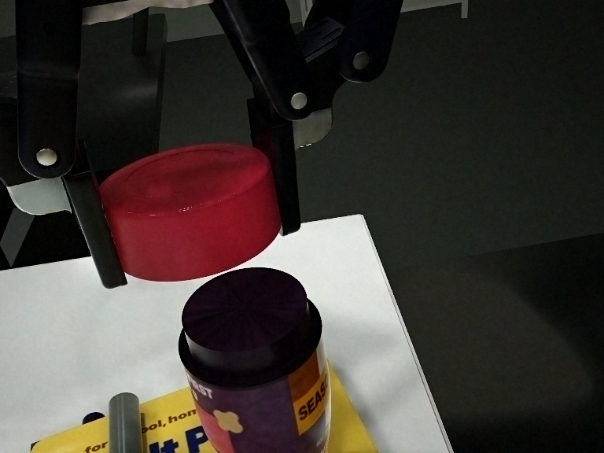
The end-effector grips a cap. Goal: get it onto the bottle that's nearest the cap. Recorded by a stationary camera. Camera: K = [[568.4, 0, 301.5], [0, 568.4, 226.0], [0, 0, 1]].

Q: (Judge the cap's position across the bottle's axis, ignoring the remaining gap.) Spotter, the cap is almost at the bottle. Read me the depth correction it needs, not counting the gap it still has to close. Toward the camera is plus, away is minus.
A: -2.0 mm
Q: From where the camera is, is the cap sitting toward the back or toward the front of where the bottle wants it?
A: front
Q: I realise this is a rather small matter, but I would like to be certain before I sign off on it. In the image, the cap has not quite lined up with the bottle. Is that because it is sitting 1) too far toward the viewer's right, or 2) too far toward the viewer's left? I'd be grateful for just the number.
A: 2
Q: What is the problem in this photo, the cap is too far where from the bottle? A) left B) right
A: A
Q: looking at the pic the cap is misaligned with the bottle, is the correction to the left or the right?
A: to the right
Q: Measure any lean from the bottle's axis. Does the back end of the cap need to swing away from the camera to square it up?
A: No
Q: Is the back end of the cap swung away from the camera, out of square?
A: Yes
